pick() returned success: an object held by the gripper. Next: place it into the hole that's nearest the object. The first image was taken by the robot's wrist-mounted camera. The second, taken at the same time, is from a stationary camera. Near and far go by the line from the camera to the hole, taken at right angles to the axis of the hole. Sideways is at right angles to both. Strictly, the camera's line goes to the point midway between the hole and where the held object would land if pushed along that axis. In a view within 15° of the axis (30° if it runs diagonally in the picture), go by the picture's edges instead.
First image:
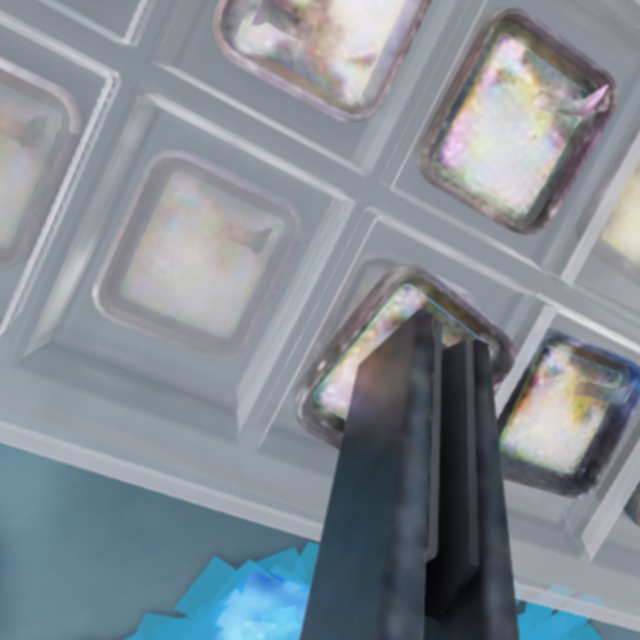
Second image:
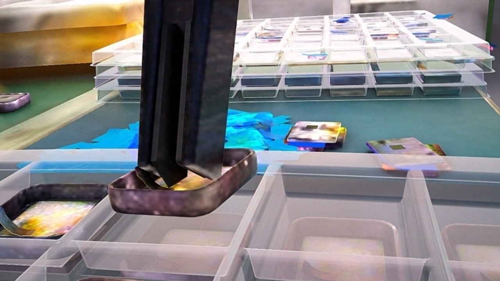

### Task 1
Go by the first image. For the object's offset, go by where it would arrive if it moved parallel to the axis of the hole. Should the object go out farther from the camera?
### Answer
Yes
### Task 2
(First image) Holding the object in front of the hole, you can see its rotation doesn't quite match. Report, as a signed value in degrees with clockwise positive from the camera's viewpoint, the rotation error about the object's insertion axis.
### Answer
+11 degrees
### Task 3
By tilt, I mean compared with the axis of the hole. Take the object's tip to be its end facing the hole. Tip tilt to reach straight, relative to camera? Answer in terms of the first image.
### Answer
6° away from the camera.
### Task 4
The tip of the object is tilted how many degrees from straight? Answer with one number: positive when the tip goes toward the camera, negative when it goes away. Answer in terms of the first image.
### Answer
+6°
